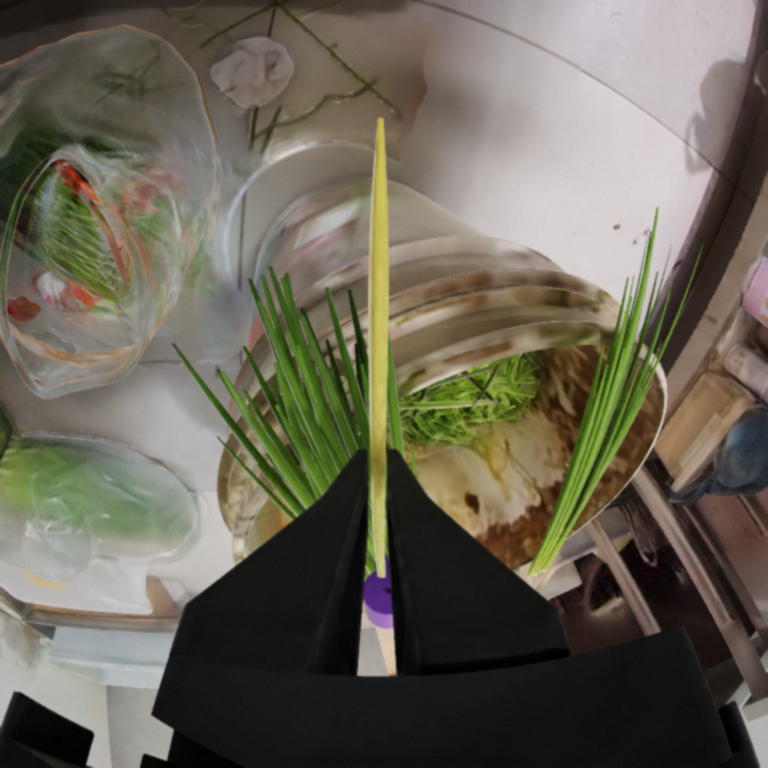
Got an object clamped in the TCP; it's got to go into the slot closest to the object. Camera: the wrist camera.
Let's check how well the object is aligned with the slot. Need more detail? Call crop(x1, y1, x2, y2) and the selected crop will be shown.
crop(340, 510, 440, 610)
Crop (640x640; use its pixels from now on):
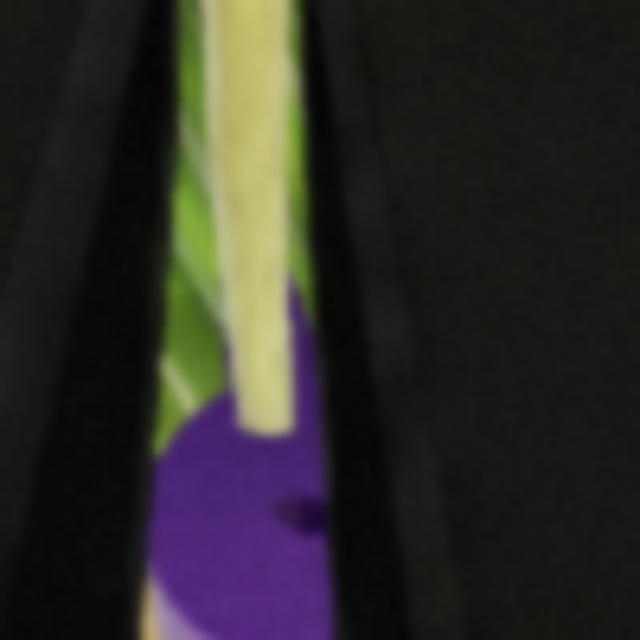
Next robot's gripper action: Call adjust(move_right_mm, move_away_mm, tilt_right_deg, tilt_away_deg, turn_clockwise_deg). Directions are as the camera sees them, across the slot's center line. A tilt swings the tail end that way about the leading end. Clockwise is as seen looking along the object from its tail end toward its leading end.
adjust(3.0, -5.1, -1, -1, 0)
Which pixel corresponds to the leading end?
[266, 432]
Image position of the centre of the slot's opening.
[306, 515]
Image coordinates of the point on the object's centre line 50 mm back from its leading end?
[266, 123]
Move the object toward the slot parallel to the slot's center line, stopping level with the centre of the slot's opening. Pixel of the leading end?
[267, 454]
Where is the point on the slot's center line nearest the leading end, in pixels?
[307, 495]
